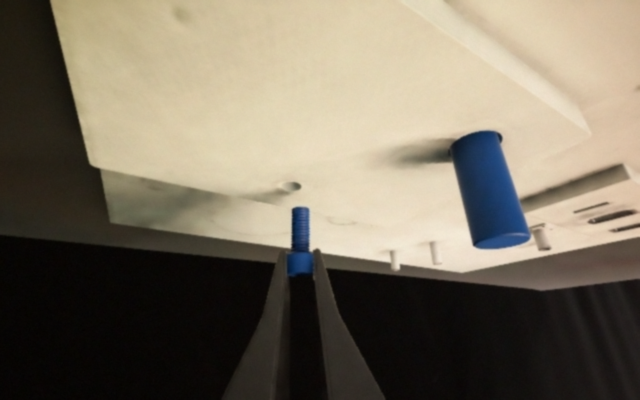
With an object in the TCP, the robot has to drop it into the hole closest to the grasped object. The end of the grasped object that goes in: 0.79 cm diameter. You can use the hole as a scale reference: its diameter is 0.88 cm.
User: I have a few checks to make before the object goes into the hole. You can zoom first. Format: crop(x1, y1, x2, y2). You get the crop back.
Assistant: crop(220, 150, 340, 270)
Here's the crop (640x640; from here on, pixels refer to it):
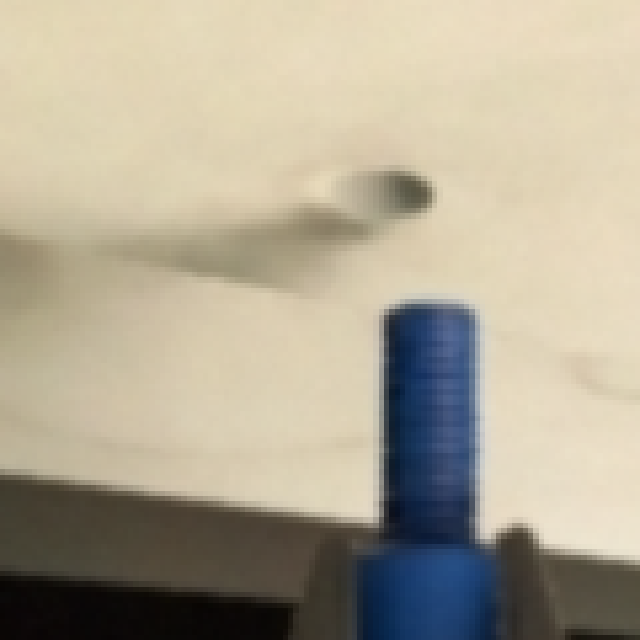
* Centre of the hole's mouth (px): (379, 196)
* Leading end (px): (431, 318)
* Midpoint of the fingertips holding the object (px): (436, 569)
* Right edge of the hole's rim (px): (433, 197)
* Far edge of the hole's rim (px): (380, 220)
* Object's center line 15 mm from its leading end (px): (429, 497)
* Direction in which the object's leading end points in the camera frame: [-0.02, -0.93, 0.36]
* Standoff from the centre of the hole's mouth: 10.0 mm
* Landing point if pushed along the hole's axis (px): (433, 209)
